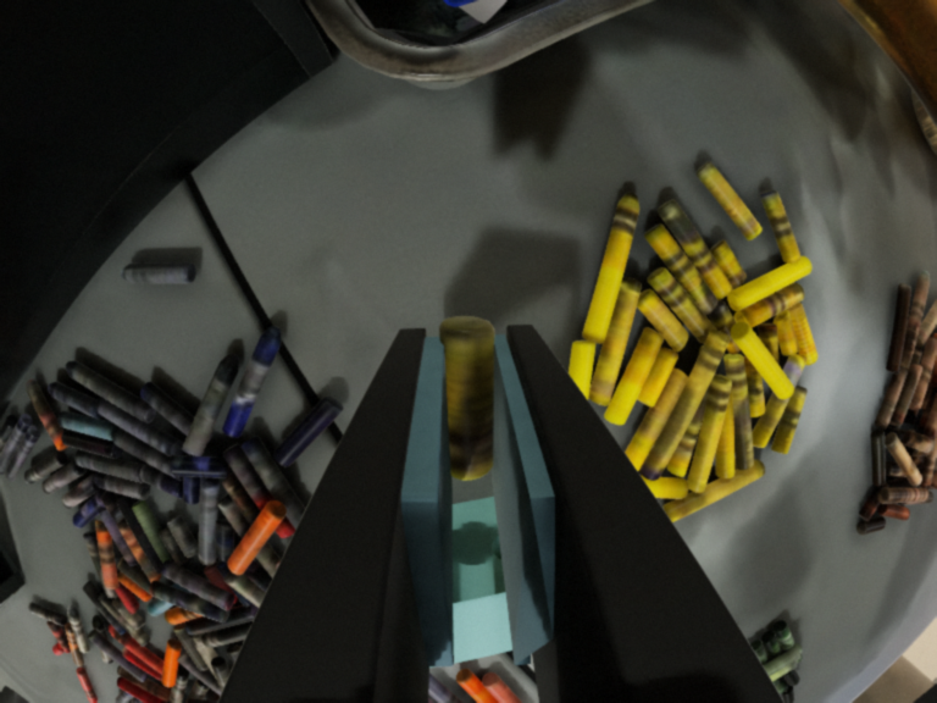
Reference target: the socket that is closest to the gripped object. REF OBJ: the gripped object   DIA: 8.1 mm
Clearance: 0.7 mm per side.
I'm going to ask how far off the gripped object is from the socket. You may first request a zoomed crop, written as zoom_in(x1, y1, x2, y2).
zoom_in(260, 220, 640, 600)
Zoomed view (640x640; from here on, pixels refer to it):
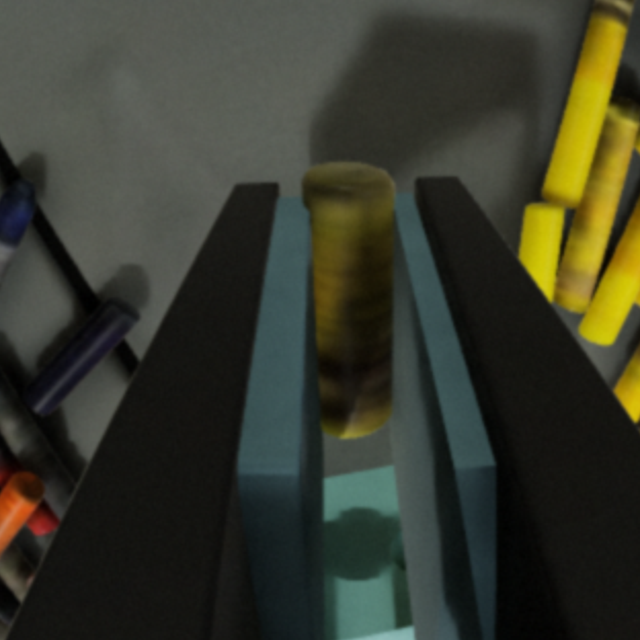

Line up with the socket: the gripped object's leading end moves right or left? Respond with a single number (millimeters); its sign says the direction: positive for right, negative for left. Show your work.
Leading end at [353, 422], socket at [425, 549]
Gap along the axis ≈ 29.2 mm
Pushed straight in, it lands at [363, 595]
Its miss has a component of 62.3 px left
Scale that way ≈ 7.64 px/mm
Offset = 62.3 / 7.64 = 8.2 mm
=> 8.2

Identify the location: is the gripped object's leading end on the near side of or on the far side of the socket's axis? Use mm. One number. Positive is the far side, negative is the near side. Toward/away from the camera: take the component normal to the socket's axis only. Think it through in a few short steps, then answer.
Leading end at [353, 422], socket at [425, 549]
Gap along the axis ≈ 29.2 mm
Pushed straight in, it lands at [363, 595]
Its miss has a component of 45.4 px to the near side
Scale that way ≈ 5.66 px/mm
Offset = 45.4 / 5.66 = 8.0 mm
=> -8.0

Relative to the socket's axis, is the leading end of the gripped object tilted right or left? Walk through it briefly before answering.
Leading end at [353, 422]
20 mm back along its center line: [351, 247]
If it were straight, that would be at [343, 249]
The difference has a component of 7.1 px right
At about 10.99 px/mm, that's 7.1 / 10.99 = 0.6 mm
Its tail end leans asin(0.6 / 20) = 2° that way, so its leading end points left
=> left
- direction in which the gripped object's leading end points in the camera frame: [0.01, 0.92, 0.38]
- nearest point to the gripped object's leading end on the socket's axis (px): [428, 376]
